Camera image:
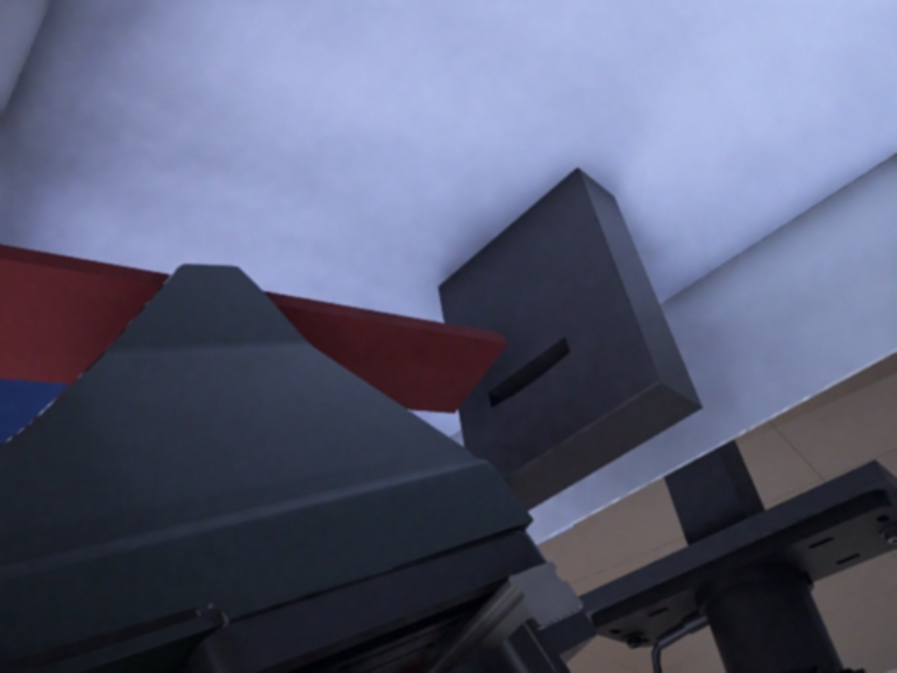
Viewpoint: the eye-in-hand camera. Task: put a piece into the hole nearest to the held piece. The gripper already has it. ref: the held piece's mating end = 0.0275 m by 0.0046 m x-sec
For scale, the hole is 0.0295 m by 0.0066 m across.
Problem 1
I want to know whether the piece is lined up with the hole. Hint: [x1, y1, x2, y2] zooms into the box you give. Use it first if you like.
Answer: [280, 180, 670, 570]
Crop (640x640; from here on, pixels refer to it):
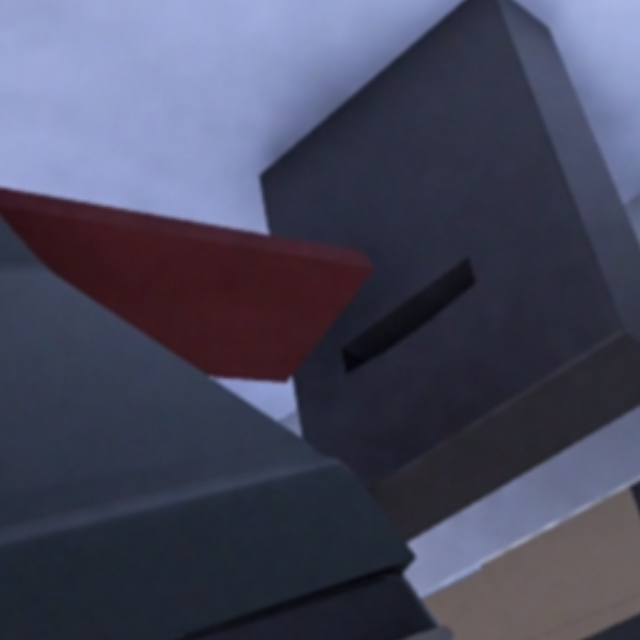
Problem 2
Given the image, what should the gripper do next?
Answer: Swing the piece's back end 14.7 degrees up in the image and 4.5 degrees farther from the camera, pivoting on its leading end. Twist it 10.0 degrees clockwise, as seen from its back end. Move the piece 6 mm up in the image and 3 mm closer to the camera. Then guide it straight in.
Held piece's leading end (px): [324, 319]
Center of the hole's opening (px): [406, 319]
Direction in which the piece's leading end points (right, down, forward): [0.77, 0.12, 0.62]
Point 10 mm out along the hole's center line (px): [365, 297]
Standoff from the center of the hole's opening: 13 mm
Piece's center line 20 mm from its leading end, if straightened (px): [233, 274]
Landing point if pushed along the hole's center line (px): [377, 345]
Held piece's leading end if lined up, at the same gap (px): [353, 291]
